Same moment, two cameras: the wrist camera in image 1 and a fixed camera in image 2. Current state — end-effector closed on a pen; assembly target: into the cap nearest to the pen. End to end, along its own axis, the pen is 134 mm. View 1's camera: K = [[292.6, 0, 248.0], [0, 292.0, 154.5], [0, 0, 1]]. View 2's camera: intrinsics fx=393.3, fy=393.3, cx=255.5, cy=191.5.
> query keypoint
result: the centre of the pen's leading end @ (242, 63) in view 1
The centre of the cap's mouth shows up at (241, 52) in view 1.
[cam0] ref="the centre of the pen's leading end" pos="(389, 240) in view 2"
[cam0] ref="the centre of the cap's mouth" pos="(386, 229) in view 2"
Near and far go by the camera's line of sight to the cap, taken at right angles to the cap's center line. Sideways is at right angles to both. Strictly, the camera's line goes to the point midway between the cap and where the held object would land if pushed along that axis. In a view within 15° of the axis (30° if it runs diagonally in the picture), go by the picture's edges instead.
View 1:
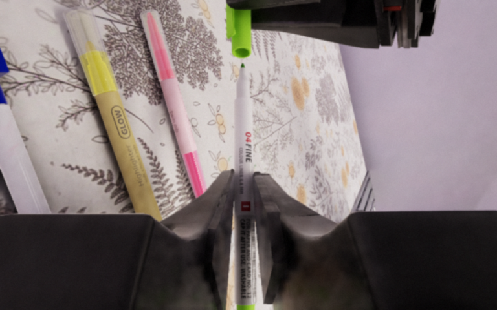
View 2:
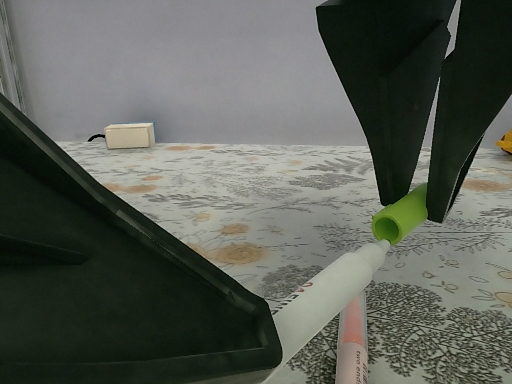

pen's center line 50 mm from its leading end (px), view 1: (243, 146)
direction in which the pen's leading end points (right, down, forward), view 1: [-0.02, -0.97, 0.26]
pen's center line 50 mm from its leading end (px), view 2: (301, 315)
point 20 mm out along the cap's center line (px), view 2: (358, 251)
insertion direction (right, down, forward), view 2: [0.65, -0.25, 0.72]
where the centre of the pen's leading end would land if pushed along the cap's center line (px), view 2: (395, 235)
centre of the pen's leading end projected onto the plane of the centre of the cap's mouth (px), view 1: (242, 56)
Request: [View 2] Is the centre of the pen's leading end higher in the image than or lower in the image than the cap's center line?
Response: lower
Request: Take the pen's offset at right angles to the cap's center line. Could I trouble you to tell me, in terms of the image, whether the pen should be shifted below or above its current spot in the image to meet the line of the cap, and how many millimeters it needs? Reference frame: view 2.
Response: Above, 3 mm
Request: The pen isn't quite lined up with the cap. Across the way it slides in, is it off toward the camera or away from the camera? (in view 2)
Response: toward
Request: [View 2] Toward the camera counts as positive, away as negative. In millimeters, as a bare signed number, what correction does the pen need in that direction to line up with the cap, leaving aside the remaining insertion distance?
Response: -1
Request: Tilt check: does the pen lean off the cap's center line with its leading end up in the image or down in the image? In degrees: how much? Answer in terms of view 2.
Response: 0 deg
